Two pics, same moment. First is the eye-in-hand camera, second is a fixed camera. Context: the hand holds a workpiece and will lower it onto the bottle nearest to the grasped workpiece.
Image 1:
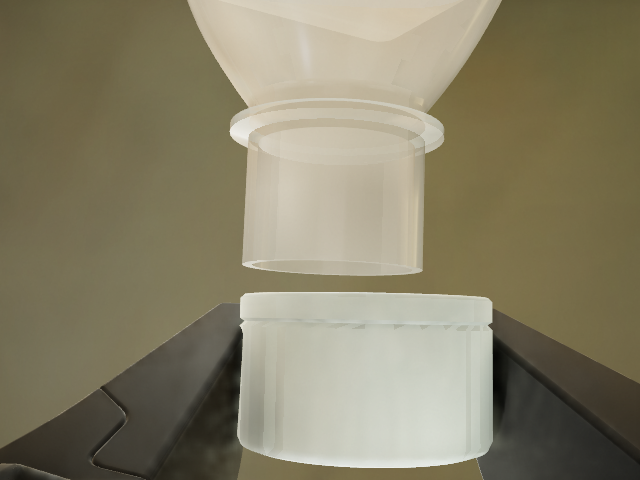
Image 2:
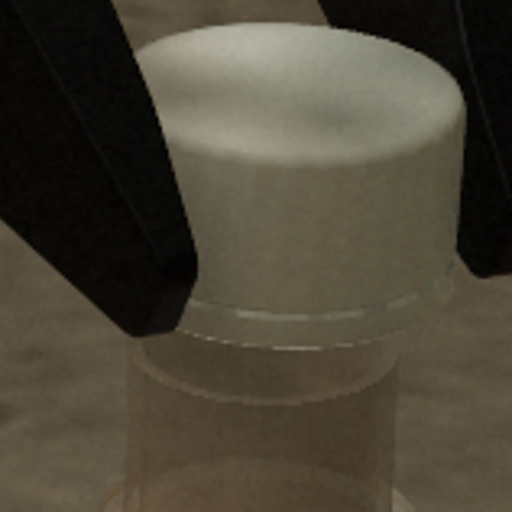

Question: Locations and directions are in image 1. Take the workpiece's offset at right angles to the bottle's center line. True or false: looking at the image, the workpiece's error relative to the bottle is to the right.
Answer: True

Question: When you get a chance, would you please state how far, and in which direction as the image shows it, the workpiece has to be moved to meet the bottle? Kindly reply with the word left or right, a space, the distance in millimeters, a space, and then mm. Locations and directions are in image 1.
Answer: left 4.6 mm

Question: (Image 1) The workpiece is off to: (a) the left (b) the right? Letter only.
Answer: b

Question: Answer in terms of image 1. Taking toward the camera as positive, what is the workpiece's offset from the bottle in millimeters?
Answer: 5.0 mm
